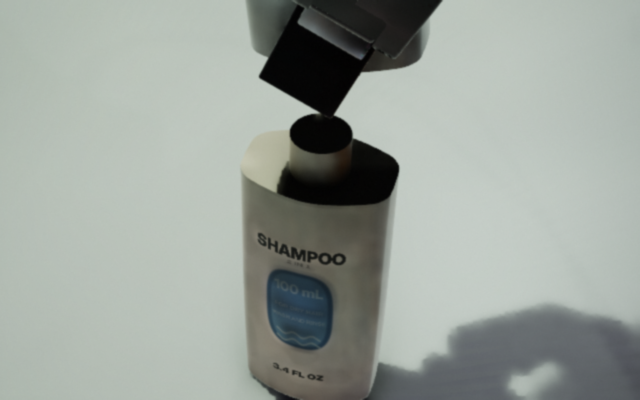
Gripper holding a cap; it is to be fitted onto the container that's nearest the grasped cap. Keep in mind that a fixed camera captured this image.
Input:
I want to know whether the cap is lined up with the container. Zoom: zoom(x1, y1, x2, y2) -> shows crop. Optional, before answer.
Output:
zoom(140, 0, 460, 320)
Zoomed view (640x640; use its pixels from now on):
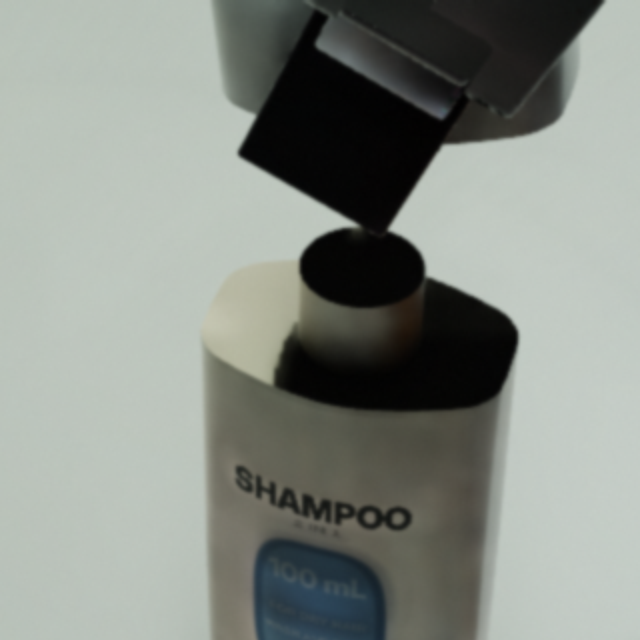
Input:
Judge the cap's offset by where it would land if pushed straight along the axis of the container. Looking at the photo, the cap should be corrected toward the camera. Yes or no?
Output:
No
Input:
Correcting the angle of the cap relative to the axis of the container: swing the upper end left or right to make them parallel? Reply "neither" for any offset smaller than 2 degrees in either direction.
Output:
Right
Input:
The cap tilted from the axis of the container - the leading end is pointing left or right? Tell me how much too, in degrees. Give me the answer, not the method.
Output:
Right, 5.4 degrees
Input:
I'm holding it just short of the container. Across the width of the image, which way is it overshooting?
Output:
To the right.
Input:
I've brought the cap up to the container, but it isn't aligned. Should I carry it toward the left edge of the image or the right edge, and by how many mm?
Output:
The left edge, 4 mm
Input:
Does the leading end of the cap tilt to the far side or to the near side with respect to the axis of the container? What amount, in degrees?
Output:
Near side, 1.3 degrees
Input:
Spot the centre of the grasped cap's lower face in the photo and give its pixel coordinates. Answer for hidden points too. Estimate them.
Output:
[399, 74]
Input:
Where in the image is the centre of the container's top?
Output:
[362, 266]
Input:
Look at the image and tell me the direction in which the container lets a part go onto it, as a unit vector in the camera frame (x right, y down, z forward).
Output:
[-0.02, 0.72, 0.69]
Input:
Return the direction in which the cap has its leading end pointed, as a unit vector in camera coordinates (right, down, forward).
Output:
[0.07, 0.74, 0.67]
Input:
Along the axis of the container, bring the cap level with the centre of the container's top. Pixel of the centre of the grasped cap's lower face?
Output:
[390, 281]
